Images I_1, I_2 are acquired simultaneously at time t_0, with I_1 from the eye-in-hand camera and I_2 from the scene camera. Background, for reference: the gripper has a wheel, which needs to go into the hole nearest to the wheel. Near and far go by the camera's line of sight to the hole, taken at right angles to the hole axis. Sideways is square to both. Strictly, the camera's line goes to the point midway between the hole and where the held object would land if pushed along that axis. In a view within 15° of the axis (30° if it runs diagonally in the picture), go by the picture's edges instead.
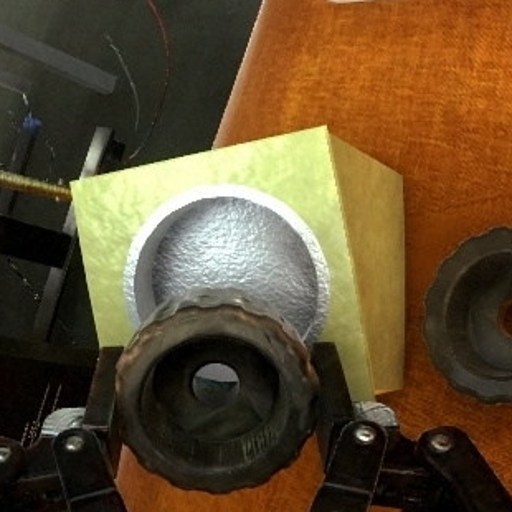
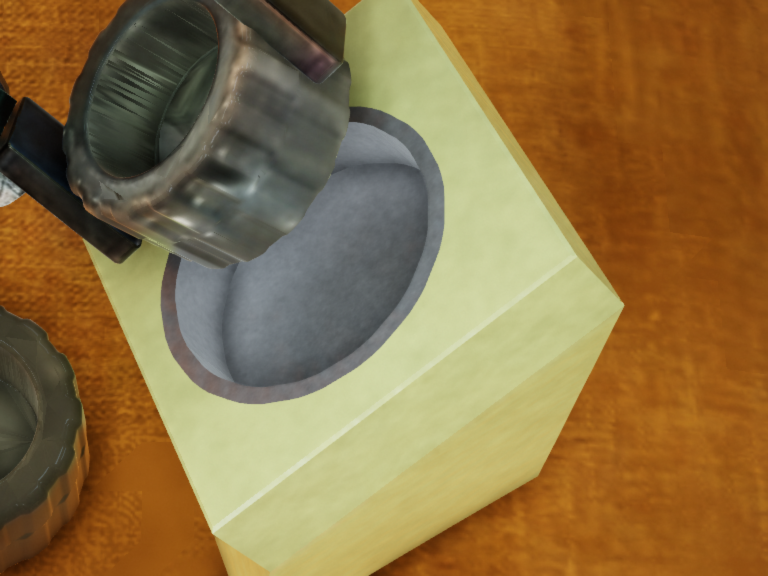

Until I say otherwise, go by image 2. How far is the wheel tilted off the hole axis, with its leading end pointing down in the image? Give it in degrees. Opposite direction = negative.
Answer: -11

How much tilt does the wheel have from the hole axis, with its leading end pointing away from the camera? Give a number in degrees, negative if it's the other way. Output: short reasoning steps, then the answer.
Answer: If it were straight, the wheel would be seen about 47° from end-on
It's seen about 54° from end-on
Its back end leans 54 - 47 = 7° farther from the camera, so its leading end points closer to the camera
Final answer: -7

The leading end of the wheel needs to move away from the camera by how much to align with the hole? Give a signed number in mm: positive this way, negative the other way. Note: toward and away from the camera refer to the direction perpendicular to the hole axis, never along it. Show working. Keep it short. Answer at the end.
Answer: Image 2: leading end at [253, 141], hole at [298, 251]
Image 1: leading end at [216, 374], hole at [222, 291]
Let g be the gap along the axis, d the offset away from image 2's camera, and s the offset downward in image 2
s ≈ -11.4 mm
In image 2 it looks 23.3 mm out along the axis: 0.7 g + 0.71 d + 0.01 s = 23.3
In image 1 it looks 21.6 mm across the axis (down is positive): 0.98 d + 0.19 s = 21.6
Solving: g = 8.9 mm, d = 24.3 mm
Final answer: -24.3
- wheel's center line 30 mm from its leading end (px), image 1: [214, 407]
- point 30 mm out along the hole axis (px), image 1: [198, 307]
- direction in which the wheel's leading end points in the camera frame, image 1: [0.04, 0.06, 1.00]
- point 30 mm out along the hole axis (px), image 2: [221, 184]
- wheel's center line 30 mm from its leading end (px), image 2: [152, 87]
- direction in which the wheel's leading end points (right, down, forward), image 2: [0.68, 0.34, 0.65]
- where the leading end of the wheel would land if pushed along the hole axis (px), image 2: [274, 160]
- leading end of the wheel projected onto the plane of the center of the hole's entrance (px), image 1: [222, 366]
